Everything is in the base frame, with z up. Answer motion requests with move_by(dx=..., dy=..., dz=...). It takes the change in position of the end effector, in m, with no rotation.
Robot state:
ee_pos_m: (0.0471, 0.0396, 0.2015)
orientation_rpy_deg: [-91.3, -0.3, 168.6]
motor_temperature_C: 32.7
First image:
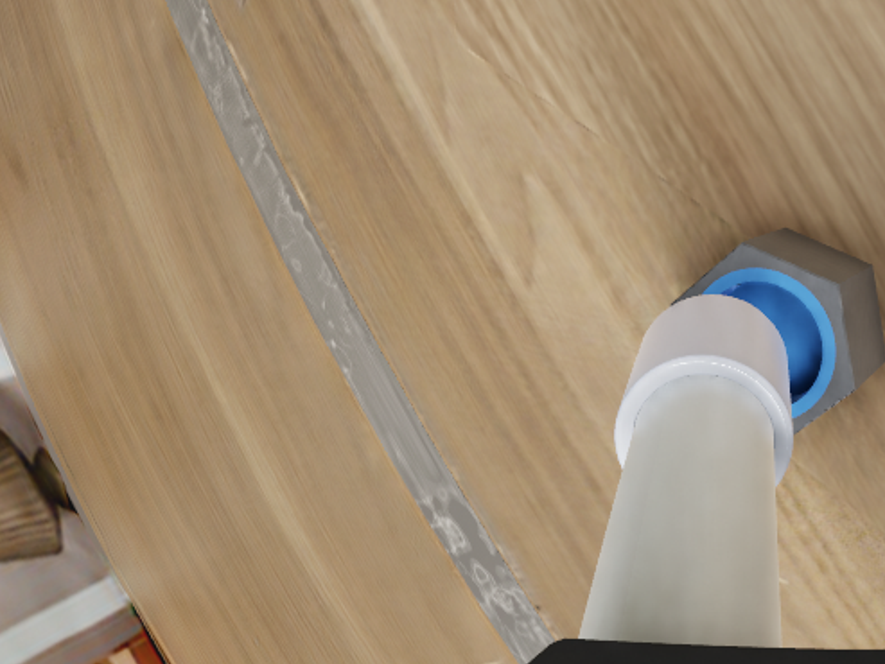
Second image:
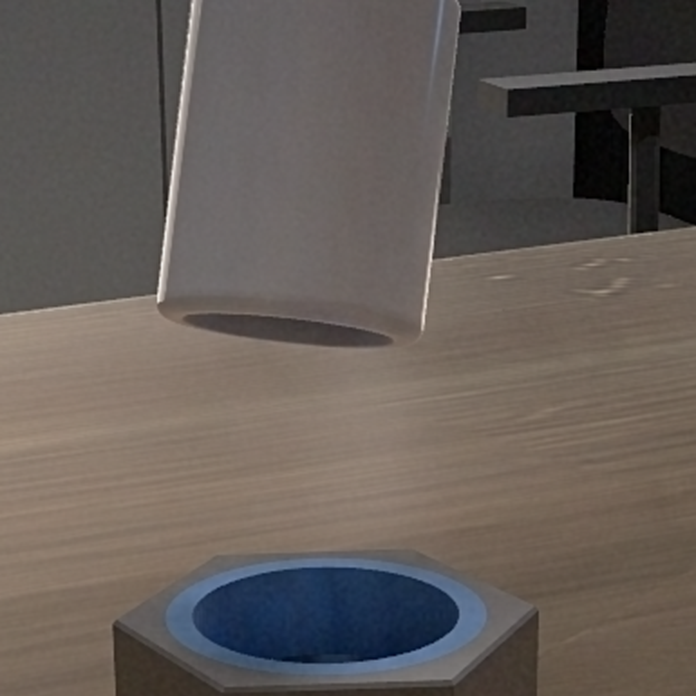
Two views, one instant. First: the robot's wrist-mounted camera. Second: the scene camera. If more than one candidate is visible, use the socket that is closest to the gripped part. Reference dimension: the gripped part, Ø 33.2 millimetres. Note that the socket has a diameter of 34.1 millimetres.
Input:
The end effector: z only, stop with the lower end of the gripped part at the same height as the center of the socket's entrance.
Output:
move_by(dx=0.0000, dy=0.0000, dz=-0.0362)
